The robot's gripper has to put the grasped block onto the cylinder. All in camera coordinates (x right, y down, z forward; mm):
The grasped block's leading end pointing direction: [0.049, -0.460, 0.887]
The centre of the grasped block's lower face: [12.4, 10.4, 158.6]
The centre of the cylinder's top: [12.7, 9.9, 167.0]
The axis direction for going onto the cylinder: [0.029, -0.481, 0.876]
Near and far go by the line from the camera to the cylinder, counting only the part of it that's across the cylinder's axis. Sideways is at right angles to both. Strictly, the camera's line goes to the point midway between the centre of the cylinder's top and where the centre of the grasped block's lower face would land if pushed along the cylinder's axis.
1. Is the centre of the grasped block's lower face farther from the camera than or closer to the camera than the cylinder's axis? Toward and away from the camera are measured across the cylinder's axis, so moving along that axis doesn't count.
closer
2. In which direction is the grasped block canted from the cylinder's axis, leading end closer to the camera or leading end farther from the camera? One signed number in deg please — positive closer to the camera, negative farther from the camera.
-1
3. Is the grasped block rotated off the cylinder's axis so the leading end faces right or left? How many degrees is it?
1° right
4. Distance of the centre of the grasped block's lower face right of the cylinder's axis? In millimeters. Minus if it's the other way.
0
